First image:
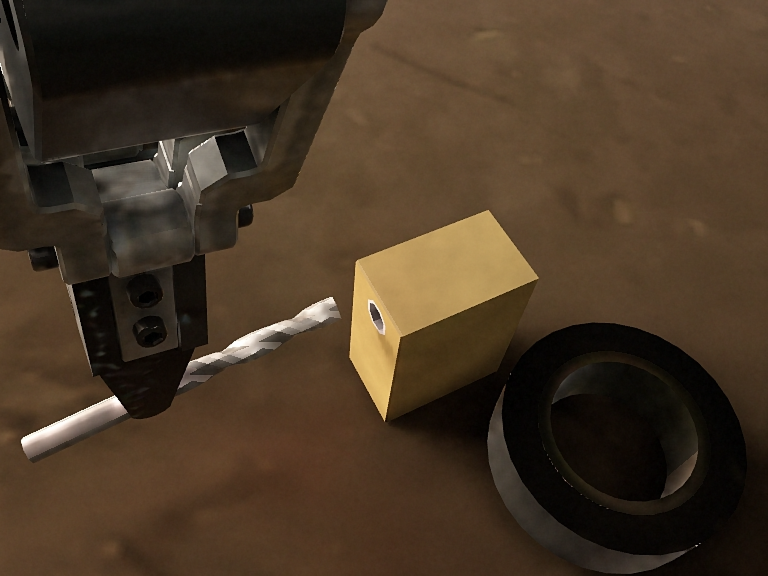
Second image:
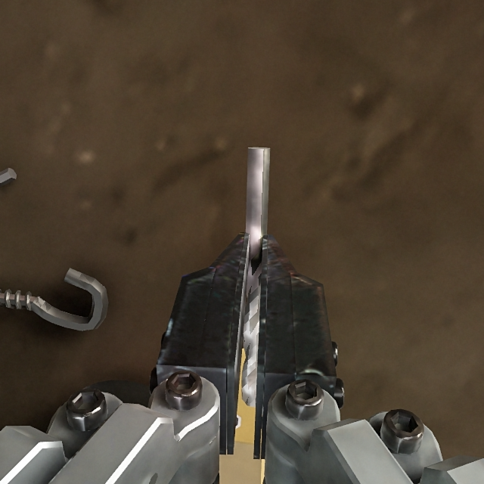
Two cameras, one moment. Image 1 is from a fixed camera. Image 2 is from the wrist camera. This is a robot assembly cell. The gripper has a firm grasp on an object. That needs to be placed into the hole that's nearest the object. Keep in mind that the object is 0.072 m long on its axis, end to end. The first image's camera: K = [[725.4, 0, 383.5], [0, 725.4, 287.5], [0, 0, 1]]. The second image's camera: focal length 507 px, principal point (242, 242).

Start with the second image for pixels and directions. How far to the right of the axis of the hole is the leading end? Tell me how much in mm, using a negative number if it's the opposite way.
6.9
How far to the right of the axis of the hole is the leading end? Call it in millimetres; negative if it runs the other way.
6.9
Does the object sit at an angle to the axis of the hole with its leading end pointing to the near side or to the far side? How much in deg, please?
5 degrees to the near side
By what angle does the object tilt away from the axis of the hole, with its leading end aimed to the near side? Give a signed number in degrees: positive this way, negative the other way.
5
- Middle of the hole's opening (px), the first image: (376, 317)
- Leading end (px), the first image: (336, 307)
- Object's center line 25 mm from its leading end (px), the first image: (235, 354)
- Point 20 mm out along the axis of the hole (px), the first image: (295, 350)
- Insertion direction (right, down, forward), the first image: [0.88, -0.35, 0.30]
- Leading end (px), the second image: (250, 401)
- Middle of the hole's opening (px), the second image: (226, 421)
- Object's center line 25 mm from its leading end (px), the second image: (253, 321)
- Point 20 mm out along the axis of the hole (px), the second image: (226, 362)
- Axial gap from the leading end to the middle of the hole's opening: 6.9 mm
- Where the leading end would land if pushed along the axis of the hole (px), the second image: (250, 421)
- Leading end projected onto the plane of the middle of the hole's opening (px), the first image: (362, 297)
